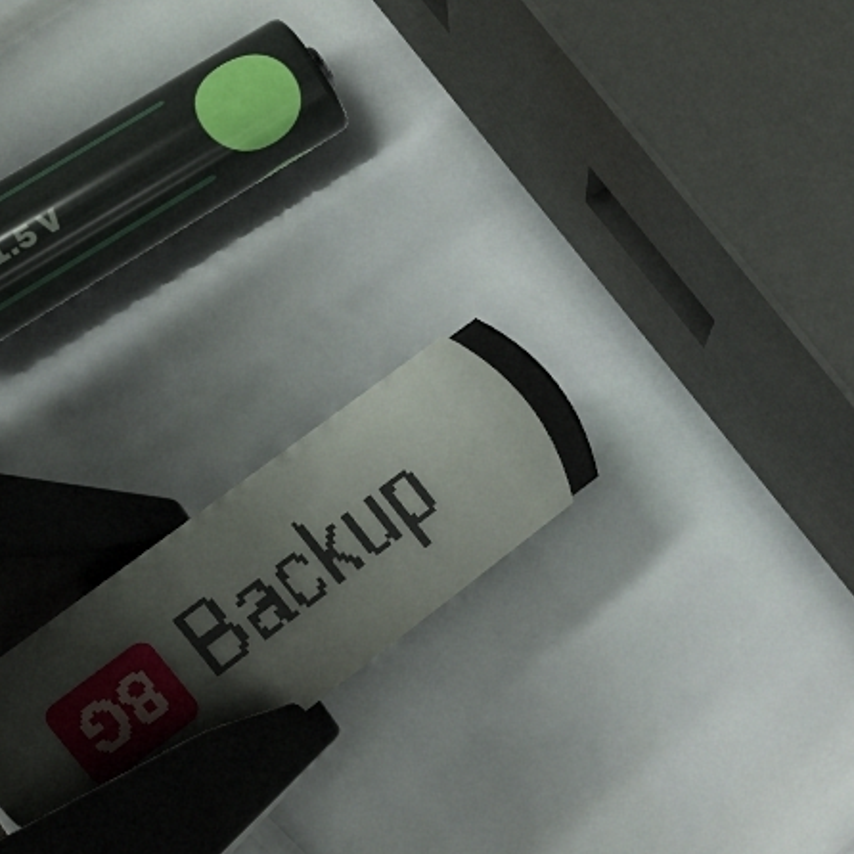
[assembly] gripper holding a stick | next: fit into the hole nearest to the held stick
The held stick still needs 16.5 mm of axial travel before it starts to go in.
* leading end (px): [552, 387]
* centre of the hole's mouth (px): [647, 259]
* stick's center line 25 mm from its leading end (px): [327, 557]
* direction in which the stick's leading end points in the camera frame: [0.75, -0.60, 0.29]
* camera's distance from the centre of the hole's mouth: 18.1 cm
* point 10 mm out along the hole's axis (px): [567, 318]
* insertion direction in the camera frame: [0.76, -0.59, 0.28]
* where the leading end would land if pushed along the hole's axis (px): [691, 283]
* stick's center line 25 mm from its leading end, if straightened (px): [325, 554]
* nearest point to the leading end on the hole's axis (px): [513, 357]
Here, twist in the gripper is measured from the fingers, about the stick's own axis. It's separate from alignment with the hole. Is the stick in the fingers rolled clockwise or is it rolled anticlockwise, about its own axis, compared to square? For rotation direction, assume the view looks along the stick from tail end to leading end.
clockwise
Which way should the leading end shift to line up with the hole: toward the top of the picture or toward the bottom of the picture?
up
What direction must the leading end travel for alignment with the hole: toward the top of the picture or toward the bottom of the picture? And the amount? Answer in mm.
up, 4 mm
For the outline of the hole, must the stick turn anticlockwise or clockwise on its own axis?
anticlockwise
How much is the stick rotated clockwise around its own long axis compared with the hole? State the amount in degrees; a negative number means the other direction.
10
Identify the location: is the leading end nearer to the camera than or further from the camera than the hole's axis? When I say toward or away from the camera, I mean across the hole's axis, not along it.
nearer
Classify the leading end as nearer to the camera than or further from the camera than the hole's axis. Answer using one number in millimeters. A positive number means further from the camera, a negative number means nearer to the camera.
-8
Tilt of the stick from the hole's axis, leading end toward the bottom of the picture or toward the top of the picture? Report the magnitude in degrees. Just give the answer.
up, 1°
